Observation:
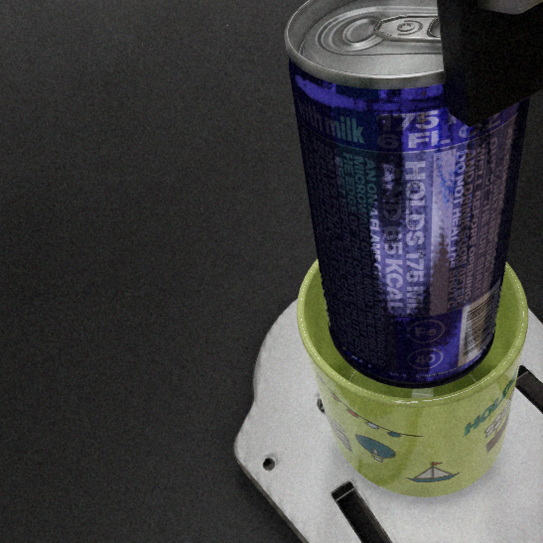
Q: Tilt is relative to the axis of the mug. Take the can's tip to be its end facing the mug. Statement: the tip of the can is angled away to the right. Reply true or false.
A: false
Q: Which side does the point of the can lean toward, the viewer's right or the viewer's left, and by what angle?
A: The viewer's left, 2°
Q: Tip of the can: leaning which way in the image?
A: Left
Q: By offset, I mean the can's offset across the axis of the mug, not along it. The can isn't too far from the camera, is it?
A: No, it isn't.
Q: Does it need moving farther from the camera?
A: Yes.
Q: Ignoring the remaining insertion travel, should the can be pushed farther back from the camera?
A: Yes.
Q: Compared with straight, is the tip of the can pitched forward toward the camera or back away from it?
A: The tip is pitched forward toward the camera.
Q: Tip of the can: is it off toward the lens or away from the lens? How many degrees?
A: Toward the lens, 5°
